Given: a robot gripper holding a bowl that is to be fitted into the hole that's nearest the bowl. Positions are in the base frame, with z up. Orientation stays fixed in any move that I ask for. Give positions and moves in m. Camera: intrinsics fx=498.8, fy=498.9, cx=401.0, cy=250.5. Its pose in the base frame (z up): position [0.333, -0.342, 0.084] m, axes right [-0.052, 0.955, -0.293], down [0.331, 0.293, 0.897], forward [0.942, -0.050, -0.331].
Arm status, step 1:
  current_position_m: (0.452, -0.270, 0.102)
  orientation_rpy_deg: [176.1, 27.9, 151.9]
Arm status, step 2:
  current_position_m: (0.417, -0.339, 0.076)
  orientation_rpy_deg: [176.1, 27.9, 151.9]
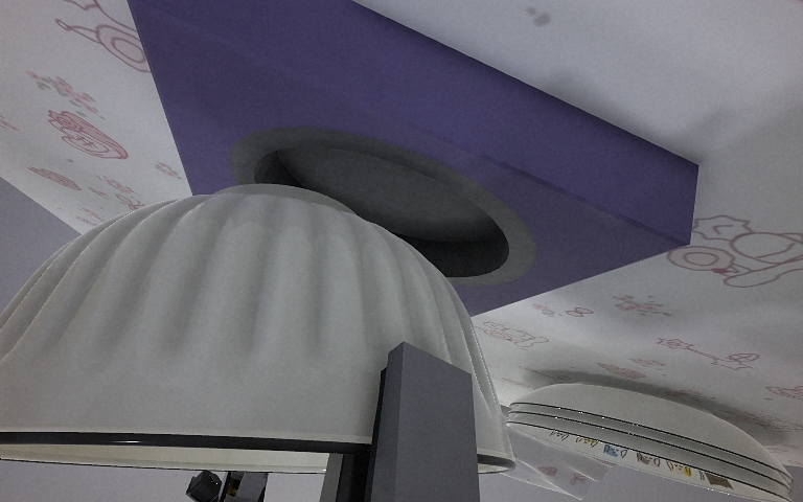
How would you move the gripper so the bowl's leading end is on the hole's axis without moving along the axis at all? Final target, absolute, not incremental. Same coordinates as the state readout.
(0.437, -0.316, 0.076)
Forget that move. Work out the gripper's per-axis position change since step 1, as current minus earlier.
(-0.035, -0.069, -0.026)
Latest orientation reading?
[176.1, 27.9, 151.9]
